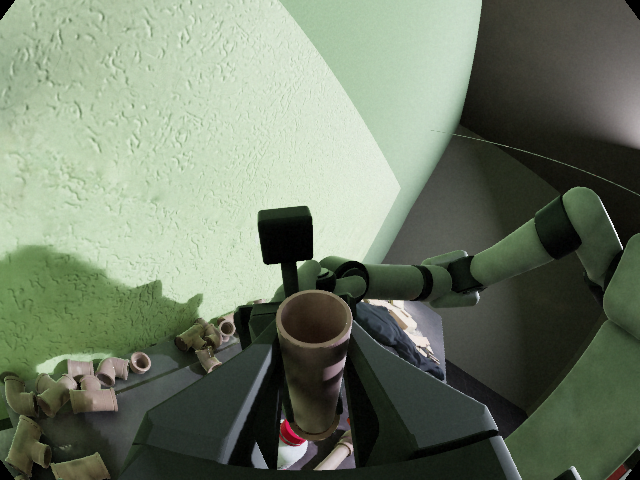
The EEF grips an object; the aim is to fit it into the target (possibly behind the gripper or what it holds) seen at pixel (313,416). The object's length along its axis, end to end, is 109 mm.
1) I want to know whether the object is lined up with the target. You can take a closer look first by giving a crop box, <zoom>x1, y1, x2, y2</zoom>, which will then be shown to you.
<zoom>250, 340, 390, 480</zoom>
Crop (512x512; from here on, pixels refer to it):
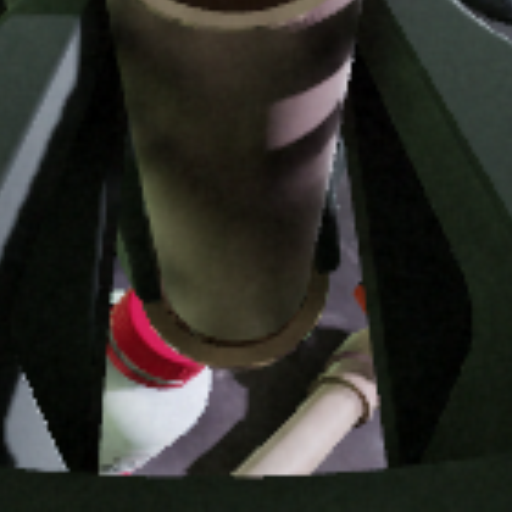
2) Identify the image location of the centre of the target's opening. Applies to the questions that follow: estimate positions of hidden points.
(233, 278)
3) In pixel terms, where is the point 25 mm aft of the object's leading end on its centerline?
(235, 231)
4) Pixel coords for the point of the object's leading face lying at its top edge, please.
(236, 213)
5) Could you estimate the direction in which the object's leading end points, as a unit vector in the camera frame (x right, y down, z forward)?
[-0.01, 0.82, 0.57]
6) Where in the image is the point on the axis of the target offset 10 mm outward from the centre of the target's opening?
(232, 266)
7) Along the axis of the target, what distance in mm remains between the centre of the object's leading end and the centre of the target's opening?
Can't tell exactly when looking along the axis: roughly 0 to 14 mm. A look from the side would help.
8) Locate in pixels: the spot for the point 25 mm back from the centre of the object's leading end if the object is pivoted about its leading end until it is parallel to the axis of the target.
(234, 240)
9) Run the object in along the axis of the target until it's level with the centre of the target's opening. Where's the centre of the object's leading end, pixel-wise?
(236, 287)
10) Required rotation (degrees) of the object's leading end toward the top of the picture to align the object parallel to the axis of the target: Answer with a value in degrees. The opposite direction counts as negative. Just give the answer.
+4
